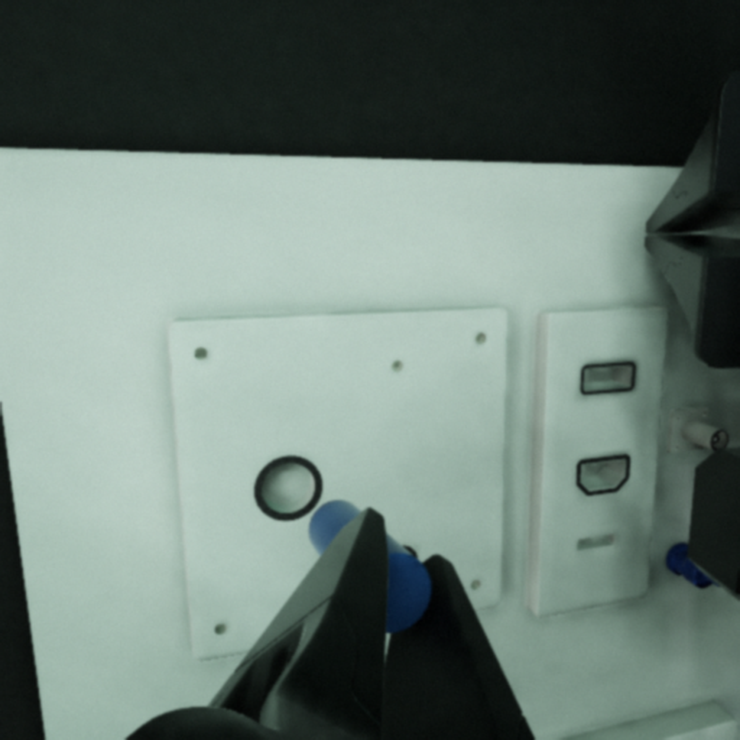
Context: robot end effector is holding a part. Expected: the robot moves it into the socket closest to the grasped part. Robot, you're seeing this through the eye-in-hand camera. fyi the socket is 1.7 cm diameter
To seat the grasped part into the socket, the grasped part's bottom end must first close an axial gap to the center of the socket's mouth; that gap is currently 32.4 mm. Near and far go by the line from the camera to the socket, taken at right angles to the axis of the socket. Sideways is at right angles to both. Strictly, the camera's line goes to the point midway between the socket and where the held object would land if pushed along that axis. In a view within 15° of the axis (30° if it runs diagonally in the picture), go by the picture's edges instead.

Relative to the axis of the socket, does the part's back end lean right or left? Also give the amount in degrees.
Right, 5°
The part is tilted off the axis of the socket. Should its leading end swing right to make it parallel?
Yes
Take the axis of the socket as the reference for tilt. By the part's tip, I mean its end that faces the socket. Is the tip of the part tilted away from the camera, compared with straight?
Yes
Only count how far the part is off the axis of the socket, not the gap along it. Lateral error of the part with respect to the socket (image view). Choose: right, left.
Right
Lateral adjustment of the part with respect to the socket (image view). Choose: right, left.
Left
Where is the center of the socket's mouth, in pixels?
[288, 488]
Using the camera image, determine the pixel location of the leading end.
[336, 528]
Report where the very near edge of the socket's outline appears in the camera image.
[278, 465]
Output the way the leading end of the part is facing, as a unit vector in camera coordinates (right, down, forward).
[-0.29, -0.01, 0.96]
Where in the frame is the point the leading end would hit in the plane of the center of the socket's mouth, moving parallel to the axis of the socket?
[315, 485]
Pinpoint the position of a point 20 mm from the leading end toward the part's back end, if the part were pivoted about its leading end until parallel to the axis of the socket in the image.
[354, 563]
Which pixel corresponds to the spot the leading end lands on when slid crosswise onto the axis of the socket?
[305, 531]
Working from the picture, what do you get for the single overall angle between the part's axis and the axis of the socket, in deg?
9°
